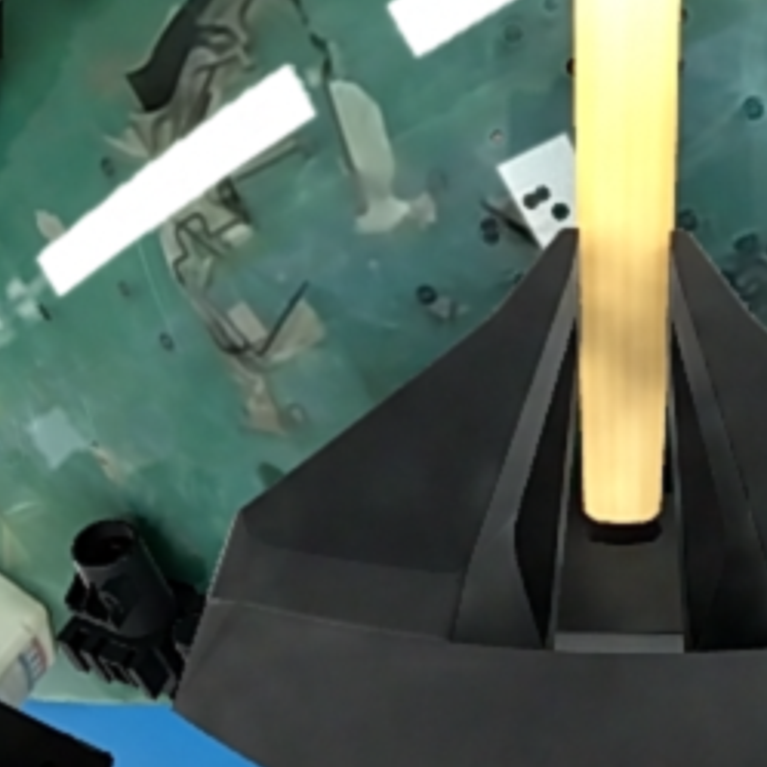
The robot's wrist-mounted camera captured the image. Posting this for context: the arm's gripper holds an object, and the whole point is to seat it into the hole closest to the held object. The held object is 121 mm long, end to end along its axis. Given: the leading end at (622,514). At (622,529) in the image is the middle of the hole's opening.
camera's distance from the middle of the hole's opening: 15.0 cm
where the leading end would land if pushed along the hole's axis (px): (622,520)
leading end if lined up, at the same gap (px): (622,523)
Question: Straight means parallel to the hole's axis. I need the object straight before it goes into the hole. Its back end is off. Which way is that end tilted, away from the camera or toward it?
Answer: Away from the camera.
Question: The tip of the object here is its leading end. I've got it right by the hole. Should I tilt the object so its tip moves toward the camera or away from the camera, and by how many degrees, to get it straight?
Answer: Tip away from the camera, 16°
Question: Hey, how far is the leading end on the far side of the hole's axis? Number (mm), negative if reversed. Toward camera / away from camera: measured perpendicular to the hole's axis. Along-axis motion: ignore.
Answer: 2.2
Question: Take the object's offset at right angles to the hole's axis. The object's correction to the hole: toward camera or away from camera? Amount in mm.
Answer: Toward camera, 2.2 mm.
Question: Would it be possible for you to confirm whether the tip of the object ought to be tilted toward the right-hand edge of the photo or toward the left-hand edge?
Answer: It ought to be tilted toward the right-hand edge.
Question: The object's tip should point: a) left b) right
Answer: b
